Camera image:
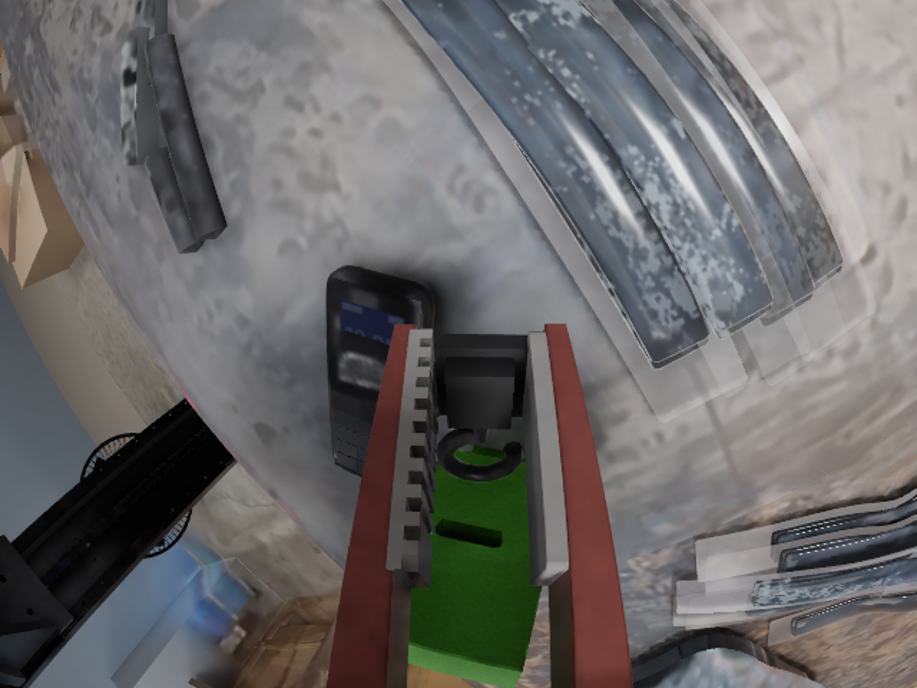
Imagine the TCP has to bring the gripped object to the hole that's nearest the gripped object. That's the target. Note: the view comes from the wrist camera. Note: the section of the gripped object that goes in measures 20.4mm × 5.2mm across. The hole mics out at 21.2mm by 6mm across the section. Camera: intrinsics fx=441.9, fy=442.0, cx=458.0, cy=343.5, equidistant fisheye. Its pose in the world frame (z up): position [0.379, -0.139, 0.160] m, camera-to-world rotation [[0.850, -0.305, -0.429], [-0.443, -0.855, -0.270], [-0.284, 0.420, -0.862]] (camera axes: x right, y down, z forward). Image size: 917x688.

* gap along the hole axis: 29.1 mm
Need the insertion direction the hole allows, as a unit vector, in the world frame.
[-0.46, -0.86, -0.21]
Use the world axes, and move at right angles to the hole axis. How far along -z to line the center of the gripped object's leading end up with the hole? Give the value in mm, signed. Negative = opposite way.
-0.9
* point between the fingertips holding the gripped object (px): (480, 360)
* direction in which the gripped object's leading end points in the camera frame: [0.03, 0.77, 0.64]
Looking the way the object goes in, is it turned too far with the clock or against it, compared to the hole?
Against it
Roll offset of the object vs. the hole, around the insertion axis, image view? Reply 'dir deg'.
ccw 13
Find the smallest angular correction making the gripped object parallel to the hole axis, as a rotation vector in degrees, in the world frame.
[-2, 0, 2]
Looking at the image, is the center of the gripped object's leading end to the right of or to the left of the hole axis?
right
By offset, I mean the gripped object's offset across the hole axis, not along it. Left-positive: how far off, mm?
-3.2 mm
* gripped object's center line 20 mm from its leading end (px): (479, 428)
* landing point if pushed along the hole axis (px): (480, 533)
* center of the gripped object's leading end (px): (479, 479)
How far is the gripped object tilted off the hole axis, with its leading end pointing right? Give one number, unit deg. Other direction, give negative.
-1
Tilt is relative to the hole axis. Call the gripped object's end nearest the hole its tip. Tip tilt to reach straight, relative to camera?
2° toward the camera.
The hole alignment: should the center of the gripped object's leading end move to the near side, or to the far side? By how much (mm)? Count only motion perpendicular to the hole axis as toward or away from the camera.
far side, 0.1 mm
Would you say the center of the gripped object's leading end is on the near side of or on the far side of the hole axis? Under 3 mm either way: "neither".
neither
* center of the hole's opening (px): (469, 533)
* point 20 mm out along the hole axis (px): (467, 498)
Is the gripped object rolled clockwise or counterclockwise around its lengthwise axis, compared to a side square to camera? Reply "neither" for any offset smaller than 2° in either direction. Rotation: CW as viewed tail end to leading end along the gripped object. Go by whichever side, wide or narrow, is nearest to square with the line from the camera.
neither
